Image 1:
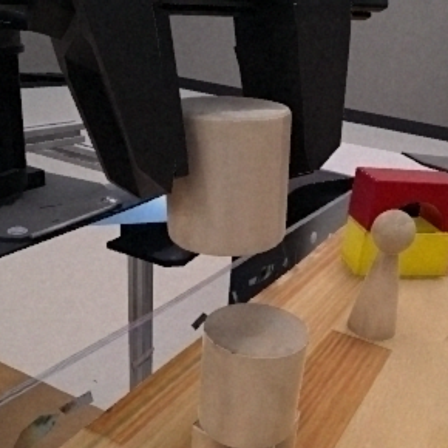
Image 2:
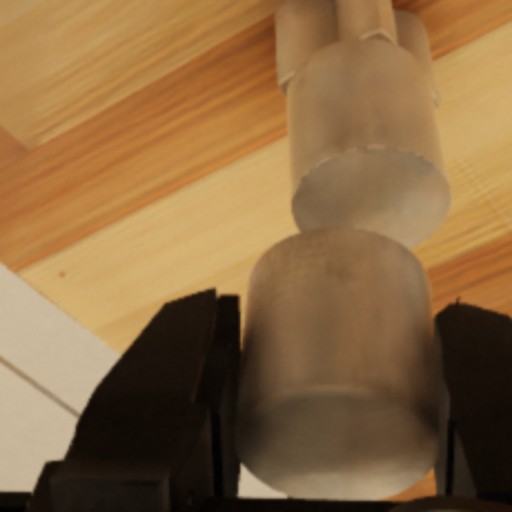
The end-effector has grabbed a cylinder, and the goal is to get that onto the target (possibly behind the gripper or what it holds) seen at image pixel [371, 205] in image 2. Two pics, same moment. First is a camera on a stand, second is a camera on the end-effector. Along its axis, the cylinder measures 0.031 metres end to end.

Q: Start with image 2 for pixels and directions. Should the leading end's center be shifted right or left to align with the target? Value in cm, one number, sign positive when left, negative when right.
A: -0.7

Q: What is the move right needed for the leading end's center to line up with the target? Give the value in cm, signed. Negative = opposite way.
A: 0.7

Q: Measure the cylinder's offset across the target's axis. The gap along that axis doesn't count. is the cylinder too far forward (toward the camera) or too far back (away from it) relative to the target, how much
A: too far forward, 8 mm

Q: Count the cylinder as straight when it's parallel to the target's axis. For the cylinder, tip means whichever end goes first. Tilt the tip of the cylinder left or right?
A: Left

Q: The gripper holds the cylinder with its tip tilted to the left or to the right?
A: The tip is tilted to the right.
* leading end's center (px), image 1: [227, 234]
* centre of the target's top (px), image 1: [257, 327]
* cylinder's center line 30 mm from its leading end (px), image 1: [226, 108]
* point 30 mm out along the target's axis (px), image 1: [269, 221]
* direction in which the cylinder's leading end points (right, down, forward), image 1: [-0.04, 0.87, 0.49]
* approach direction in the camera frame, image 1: [-0.12, 0.87, 0.47]
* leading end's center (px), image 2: [339, 287]
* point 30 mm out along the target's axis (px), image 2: [386, 340]
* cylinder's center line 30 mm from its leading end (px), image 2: [336, 448]
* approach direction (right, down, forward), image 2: [-0.02, -0.70, 0.72]
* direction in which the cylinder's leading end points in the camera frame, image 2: [0.06, -0.68, 0.73]
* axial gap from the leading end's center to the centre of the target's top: 2.5 cm
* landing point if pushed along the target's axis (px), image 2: [330, 178]
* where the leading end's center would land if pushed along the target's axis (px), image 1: [220, 320]
